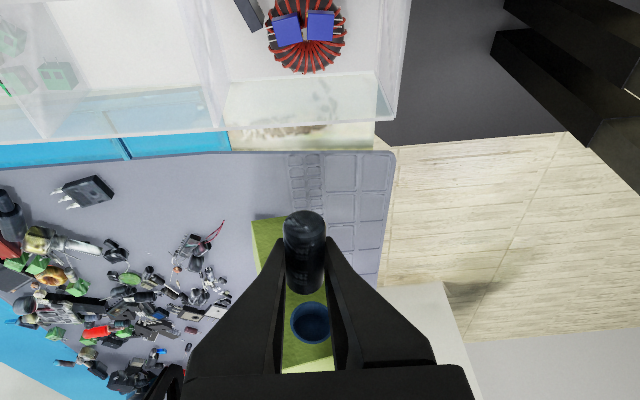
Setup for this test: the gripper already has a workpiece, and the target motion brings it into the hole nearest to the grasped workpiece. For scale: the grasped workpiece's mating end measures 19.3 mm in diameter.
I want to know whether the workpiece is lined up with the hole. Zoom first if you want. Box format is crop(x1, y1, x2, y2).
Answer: crop(170, 180, 390, 400)
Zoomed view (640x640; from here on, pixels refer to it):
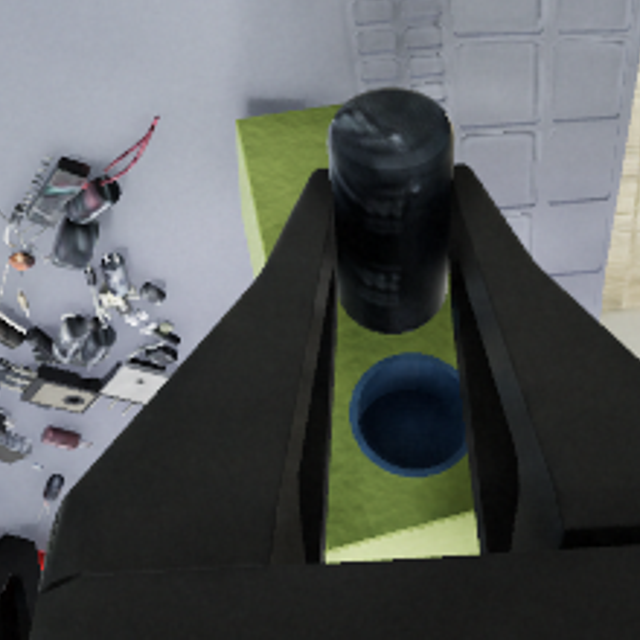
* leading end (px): (392, 293)
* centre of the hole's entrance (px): (414, 412)
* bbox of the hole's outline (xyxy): [356, 359, 471, 469]
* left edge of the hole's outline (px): (356, 403)
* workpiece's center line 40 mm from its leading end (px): (389, 126)
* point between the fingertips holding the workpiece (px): (391, 193)
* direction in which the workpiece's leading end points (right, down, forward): [-0.02, 0.77, 0.63]
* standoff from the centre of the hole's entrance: 15.7 mm
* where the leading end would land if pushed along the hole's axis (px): (386, 340)
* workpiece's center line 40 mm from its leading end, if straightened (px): (410, 144)
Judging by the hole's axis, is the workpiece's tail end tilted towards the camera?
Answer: no
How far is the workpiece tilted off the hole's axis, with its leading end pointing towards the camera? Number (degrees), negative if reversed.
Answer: 4
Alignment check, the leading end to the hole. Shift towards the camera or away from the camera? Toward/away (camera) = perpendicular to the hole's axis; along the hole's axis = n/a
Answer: towards
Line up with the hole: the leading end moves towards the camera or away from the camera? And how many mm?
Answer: towards, 13.2 mm
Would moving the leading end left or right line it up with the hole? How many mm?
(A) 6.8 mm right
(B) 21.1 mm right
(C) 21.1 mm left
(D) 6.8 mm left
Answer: A
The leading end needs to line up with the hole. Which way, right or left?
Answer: right
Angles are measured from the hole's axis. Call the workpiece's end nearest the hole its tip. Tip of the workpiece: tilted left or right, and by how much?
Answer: Right by 5°
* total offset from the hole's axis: 14.8 mm
